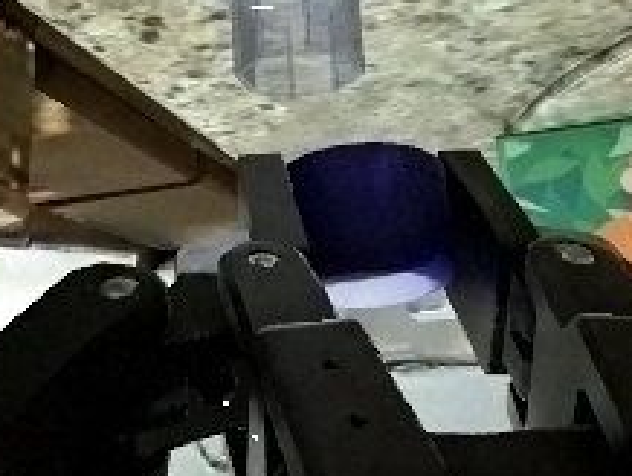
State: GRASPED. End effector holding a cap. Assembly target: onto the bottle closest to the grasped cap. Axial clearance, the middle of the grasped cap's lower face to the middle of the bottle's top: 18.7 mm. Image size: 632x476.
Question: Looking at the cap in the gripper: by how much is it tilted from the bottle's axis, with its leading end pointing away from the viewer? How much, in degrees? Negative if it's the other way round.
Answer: 6
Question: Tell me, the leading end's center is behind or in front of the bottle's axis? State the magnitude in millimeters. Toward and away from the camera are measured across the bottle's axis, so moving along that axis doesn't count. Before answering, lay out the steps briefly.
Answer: Leading end at (359, 175), bottle at (300, 75)
Gap along the axis ≈ 18.7 mm
Pushed straight on, it lands at (351, 75)
Its miss has a component of 4.7 px away from the viewer
Scale that way ≈ 2.01 px/mm
Offset = 4.7 / 2.01 = 2.3 mm
Final answer: 2.3 mm behind
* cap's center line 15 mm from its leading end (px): (366, 258)
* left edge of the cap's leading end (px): (275, 180)
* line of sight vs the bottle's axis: 69 degrees
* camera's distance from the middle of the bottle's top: 17.3 cm
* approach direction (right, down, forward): [-0.04, -0.95, 0.32]
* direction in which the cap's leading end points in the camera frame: [-0.03, -0.91, 0.42]
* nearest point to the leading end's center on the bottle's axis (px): (306, 175)
